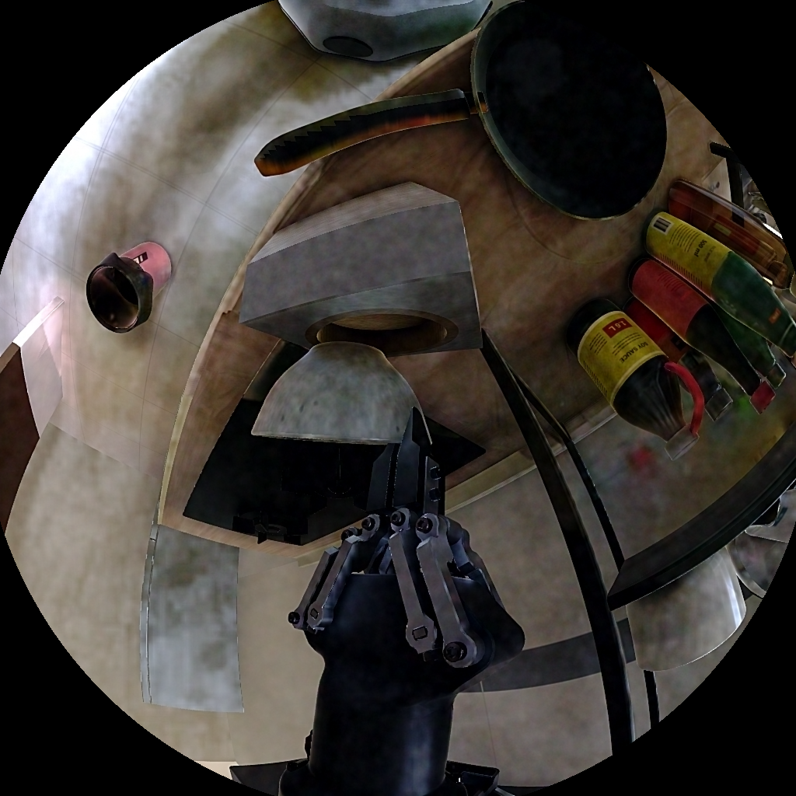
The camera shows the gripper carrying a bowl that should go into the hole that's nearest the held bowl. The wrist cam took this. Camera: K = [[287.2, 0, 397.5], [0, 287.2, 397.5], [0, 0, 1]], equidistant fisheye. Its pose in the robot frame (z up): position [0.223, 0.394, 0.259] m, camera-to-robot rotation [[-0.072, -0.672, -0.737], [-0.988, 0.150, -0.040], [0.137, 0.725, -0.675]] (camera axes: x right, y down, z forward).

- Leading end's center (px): (347, 354)
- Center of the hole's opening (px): (381, 337)
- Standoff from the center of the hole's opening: 0.012 m
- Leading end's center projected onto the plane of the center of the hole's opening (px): (347, 337)
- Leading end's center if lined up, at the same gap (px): (382, 354)
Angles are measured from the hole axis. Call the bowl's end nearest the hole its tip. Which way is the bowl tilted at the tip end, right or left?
Right
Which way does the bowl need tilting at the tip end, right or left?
Left
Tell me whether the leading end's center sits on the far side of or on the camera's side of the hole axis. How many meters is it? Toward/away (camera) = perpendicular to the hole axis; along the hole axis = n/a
Hard to tell from this view: somewhere between 0.011 m to the camera's side and 0.001 m to the camera's side. A closer look or another angle would help.
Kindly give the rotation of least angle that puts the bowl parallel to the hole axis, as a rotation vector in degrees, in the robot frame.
[3, -5, 3]
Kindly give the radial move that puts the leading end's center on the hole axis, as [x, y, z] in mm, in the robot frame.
[-4.8, -23.0, -0.2]
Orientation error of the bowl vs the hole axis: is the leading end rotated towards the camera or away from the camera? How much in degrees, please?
5° away
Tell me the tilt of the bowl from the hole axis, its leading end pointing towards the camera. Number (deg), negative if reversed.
-5
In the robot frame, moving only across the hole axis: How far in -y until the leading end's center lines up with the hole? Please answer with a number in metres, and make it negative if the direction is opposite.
0.023
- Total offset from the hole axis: 0.023 m
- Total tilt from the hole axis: 7°
